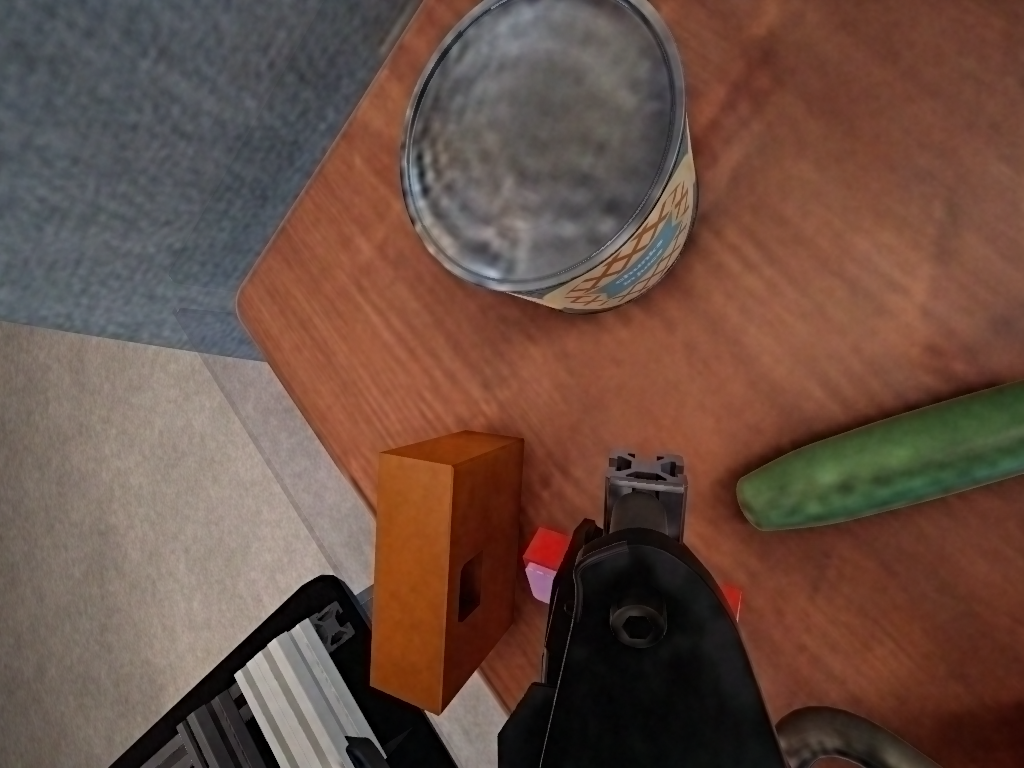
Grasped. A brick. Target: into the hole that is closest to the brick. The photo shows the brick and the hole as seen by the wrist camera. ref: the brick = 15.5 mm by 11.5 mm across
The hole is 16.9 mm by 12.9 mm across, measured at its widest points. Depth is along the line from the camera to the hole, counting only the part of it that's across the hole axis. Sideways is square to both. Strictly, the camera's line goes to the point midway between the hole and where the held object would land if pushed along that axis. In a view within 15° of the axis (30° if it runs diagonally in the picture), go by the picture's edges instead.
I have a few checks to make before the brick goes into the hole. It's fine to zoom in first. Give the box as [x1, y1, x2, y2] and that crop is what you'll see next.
[390, 430, 650, 690]
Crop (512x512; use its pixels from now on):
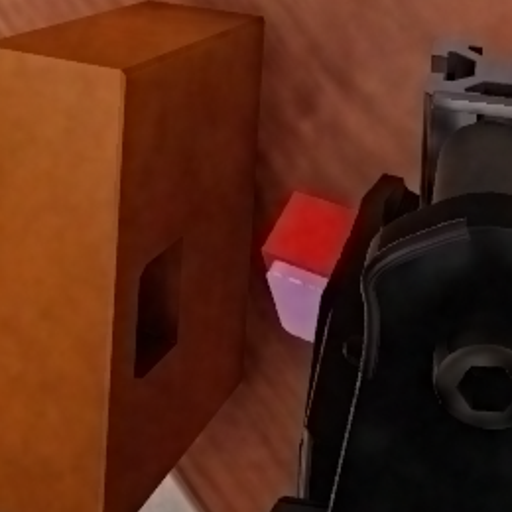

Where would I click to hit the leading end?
[285, 261]

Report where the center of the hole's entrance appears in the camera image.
[159, 308]

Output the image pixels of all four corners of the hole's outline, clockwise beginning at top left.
[139, 269], [183, 235], [177, 343], [133, 387]

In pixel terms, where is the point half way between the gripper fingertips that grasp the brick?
[465, 299]

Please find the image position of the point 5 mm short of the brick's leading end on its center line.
[319, 273]

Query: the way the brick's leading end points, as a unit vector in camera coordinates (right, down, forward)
[-0.85, -0.12, 0.51]

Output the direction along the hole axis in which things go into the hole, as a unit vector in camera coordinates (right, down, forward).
[-0.91, -0.08, 0.40]

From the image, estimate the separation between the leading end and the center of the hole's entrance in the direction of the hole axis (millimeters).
19.6

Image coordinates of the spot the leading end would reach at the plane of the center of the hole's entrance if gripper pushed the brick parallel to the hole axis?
[156, 228]

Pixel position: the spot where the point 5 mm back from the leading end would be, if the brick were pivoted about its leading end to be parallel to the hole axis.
[321, 270]

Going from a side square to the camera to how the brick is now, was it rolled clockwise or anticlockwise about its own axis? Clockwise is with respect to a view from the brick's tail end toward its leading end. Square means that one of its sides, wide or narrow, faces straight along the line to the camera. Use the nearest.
clockwise

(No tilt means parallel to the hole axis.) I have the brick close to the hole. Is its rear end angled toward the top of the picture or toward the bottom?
Bottom

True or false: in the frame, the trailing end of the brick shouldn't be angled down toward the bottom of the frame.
True

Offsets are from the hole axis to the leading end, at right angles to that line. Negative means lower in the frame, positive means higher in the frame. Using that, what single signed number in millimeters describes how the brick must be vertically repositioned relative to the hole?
-10.1 mm

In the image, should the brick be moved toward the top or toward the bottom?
Bottom

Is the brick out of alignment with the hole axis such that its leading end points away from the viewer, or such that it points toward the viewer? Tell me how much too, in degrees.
5.0° away

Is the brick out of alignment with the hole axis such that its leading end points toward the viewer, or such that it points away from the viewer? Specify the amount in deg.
5.0° away

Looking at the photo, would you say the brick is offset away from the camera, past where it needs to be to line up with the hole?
No

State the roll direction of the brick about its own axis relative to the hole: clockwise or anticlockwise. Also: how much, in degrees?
33.0° anticlockwise

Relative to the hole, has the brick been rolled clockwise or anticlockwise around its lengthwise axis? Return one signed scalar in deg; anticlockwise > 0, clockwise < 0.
33.0
